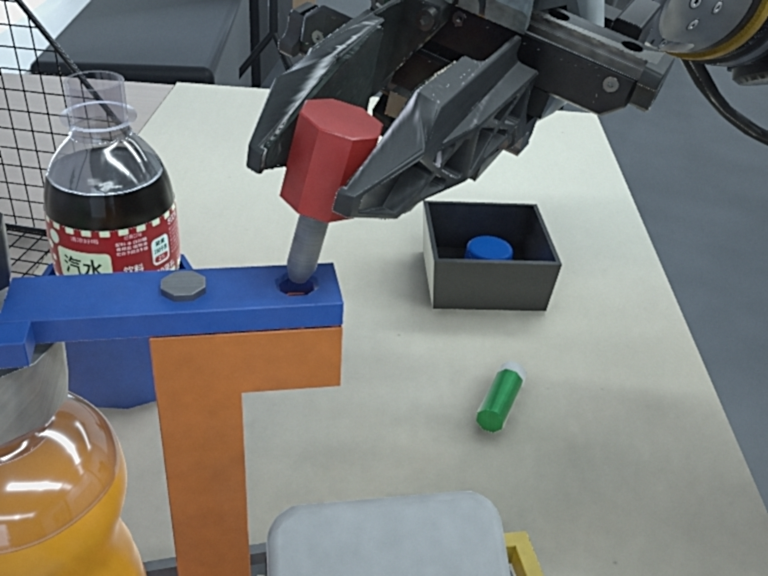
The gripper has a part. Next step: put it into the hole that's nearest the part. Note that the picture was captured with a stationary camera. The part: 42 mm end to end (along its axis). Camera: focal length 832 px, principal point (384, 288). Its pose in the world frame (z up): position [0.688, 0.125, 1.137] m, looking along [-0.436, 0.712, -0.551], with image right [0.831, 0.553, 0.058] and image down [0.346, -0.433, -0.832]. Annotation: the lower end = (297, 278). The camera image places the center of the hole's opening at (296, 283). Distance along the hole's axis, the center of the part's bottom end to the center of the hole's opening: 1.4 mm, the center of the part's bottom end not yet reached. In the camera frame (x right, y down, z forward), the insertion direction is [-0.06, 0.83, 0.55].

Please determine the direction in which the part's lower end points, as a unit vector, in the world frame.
[-0.19, -0.11, -0.97]
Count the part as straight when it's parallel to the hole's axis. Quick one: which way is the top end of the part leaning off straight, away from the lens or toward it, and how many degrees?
Toward the lens, 2°
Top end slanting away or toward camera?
toward
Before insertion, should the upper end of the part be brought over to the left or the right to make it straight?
left
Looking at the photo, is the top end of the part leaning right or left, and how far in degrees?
Right, 13°
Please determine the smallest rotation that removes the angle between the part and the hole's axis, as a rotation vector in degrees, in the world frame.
[6, -11, 0]
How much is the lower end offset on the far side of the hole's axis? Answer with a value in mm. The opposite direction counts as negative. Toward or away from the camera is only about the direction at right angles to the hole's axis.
0
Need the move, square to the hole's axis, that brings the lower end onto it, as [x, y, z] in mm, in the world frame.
[-0.2, 0.0, 0.0]
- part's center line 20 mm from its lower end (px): (317, 207)
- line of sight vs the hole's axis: 57°
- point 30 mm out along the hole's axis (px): (296, 167)
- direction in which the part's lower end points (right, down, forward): [-0.28, 0.79, 0.54]
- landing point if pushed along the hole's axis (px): (297, 283)
